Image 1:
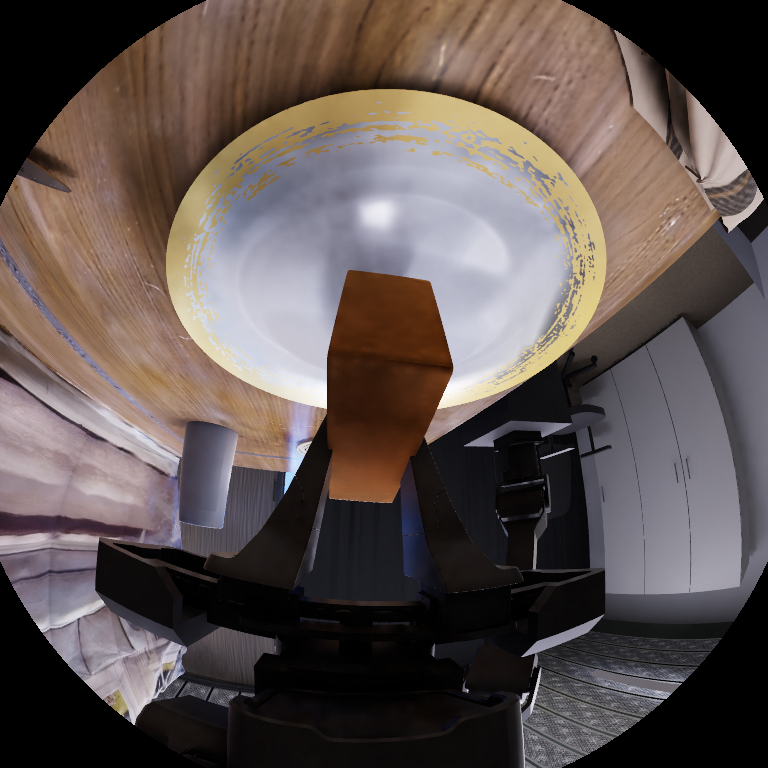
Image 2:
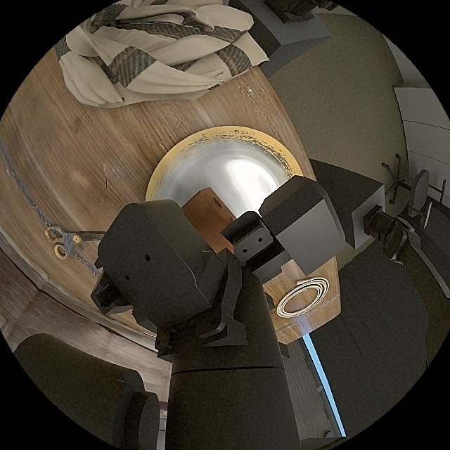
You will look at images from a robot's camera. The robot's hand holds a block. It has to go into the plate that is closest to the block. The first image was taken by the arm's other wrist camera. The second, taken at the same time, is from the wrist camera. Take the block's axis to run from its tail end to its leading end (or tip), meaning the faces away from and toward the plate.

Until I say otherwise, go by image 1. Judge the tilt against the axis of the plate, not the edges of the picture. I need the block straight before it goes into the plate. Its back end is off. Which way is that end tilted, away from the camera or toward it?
Toward the camera.

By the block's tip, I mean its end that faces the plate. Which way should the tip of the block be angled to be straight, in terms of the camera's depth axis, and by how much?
Toward the camera, 18°

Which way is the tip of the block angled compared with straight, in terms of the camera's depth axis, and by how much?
Away from the camera, 18°

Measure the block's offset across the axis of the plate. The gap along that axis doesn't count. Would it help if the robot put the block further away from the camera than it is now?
Yes

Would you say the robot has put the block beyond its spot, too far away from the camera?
No

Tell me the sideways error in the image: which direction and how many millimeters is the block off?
Left, 7 mm

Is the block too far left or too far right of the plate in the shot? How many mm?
Left, 7 mm

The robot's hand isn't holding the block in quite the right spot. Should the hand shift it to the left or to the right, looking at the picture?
It should shift it to the right.
